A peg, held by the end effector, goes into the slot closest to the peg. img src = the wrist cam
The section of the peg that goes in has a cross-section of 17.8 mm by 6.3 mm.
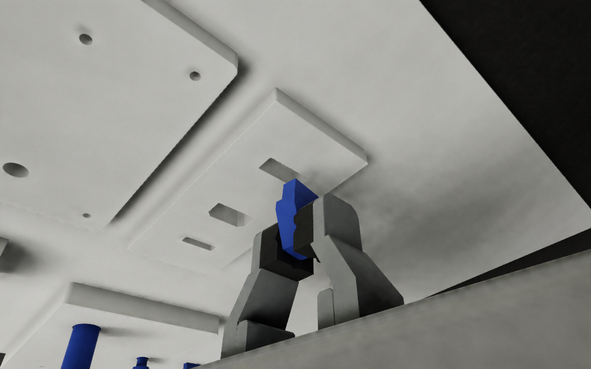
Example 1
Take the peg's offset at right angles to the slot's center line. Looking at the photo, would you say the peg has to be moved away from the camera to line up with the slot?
No
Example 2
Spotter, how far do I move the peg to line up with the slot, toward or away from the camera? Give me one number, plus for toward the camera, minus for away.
+1.0 mm
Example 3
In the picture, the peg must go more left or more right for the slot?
More left
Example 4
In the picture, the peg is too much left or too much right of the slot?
Too much right
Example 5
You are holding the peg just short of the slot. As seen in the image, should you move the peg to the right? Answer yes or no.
No
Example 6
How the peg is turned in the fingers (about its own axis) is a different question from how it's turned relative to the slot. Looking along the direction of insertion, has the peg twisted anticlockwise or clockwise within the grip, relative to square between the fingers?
clockwise
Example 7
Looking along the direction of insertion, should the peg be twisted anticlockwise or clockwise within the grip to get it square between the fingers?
anticlockwise
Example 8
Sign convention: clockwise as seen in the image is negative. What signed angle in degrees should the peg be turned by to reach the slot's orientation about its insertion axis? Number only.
7
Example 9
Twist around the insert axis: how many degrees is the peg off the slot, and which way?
7°, clockwise
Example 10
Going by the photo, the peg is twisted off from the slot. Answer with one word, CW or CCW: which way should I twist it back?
CCW
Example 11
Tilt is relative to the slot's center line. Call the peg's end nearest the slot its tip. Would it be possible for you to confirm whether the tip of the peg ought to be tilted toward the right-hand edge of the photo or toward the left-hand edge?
It ought to be tilted toward the left-hand edge.
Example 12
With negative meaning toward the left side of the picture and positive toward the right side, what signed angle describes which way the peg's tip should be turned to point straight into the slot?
-8°
